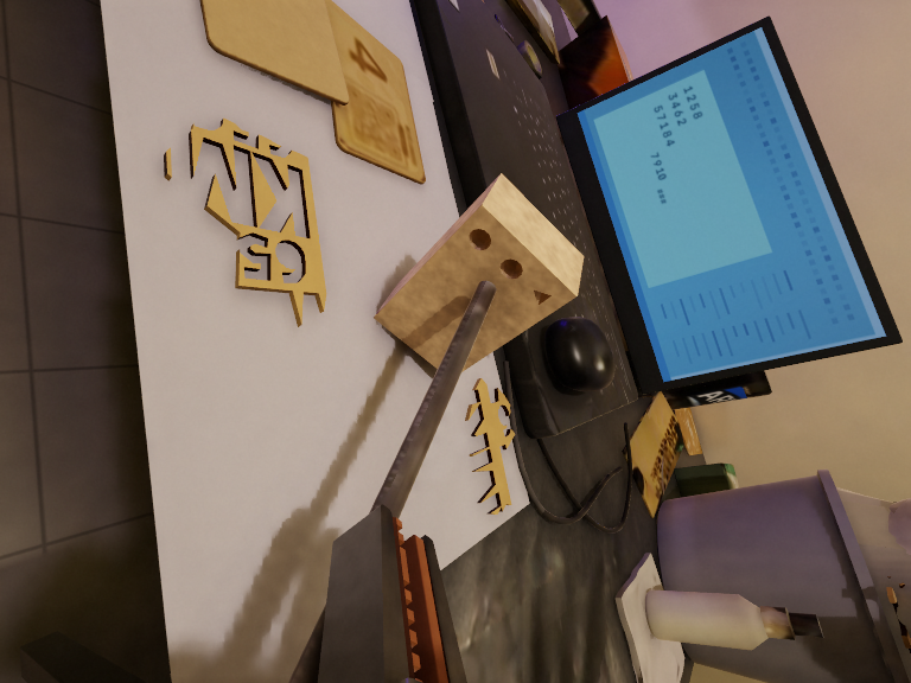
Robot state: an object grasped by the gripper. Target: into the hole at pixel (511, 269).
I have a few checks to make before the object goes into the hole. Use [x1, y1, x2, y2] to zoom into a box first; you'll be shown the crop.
[430, 200, 560, 330]
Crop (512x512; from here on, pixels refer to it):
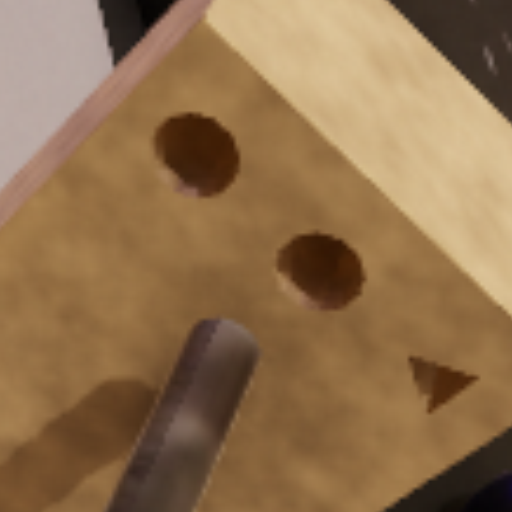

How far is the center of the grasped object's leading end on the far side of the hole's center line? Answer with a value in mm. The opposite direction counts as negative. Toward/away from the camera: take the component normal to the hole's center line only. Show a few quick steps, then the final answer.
Leading end at [224, 347], hole at [319, 272]
Gap along the axis ≈ 4.2 mm
Pushed straight in, it lands at [234, 325]
Its miss has a component of 80.7 px to the far side
Scale that way ≈ 8.25 px/mm
Offset = 80.7 / 8.25 = 9.8 mm
=> 9.8

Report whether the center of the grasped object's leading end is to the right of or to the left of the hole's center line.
left

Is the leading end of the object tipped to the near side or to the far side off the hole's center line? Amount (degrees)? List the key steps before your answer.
If it were straight, the object would be seen about 37° from end-on
It's seen about 45° from end-on
Its rear end leans 45 - 37 = 8° to the far side, so its leading end points to the near side
=> 8 degrees to the near side

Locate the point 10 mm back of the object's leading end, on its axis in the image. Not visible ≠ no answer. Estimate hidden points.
[194, 413]

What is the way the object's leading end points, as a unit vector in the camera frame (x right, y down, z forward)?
[0.34, -0.73, 0.60]
